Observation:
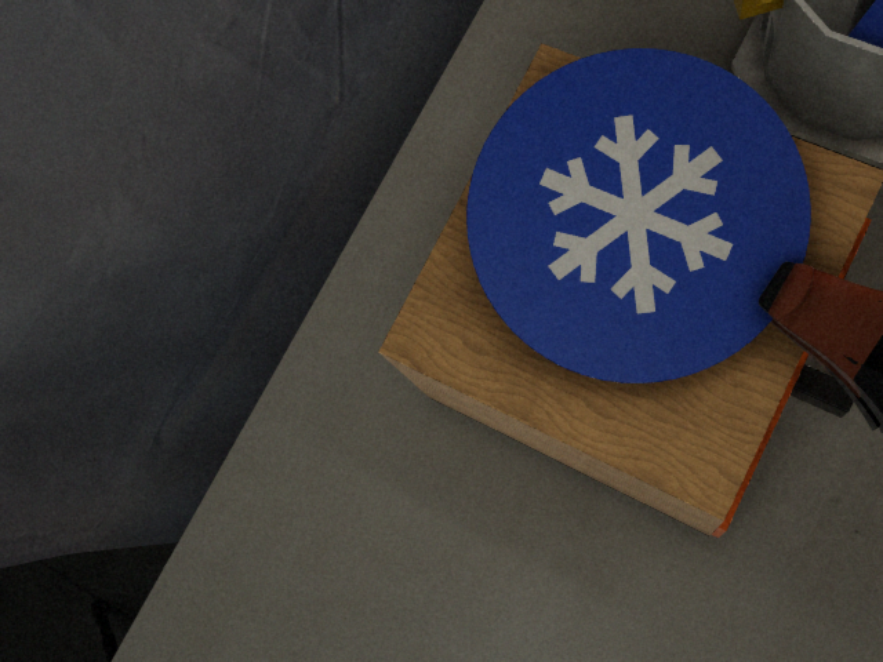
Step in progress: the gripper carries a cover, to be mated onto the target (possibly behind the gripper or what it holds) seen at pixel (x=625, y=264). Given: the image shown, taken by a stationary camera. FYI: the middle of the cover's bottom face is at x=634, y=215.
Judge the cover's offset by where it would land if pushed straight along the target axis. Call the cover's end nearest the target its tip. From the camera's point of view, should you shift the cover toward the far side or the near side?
The near side
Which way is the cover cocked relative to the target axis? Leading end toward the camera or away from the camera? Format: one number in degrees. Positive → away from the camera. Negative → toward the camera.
10.0
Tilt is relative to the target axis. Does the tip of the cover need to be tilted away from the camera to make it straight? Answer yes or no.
no
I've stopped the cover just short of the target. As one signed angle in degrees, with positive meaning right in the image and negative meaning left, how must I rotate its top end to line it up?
-2.5°
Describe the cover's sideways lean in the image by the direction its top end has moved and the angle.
Right, 2.5°
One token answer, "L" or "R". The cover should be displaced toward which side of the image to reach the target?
L
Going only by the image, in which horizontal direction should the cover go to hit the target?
Leftward
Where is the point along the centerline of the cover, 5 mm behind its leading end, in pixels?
x=634, y=213
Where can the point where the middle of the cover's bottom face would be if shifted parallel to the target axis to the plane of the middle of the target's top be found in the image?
x=635, y=232
